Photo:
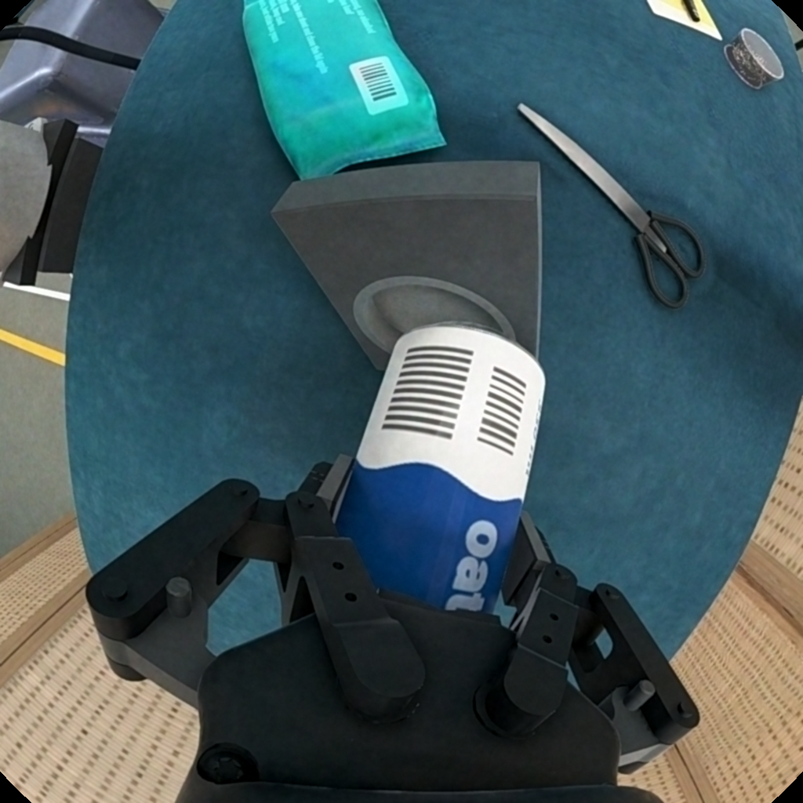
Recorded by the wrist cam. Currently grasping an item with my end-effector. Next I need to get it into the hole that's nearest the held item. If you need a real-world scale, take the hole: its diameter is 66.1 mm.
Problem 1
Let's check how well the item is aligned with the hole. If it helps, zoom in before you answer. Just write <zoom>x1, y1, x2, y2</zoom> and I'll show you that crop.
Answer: <zoom>200, 200, 660, 660</zoom>
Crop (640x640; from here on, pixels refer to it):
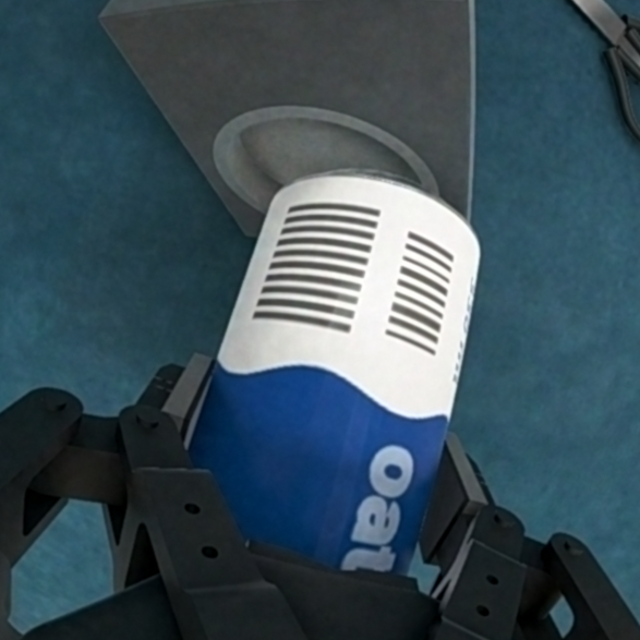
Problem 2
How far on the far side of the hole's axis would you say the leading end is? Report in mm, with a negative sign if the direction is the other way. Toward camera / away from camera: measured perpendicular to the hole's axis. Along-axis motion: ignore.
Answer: -4
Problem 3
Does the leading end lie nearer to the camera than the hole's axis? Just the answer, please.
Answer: Yes
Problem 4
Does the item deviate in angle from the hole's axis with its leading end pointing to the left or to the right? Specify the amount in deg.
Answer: Right, 1 degree
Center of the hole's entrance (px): (323, 184)
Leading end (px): (378, 216)
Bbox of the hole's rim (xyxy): [226, 117, 424, 235]
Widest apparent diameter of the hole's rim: 204 px
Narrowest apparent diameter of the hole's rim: 107 px
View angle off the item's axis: 60 degrees
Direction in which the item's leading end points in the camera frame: [0.29, -0.89, 0.34]
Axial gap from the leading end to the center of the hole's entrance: 8 mm
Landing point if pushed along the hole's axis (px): (383, 193)
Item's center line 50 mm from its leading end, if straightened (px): (340, 371)
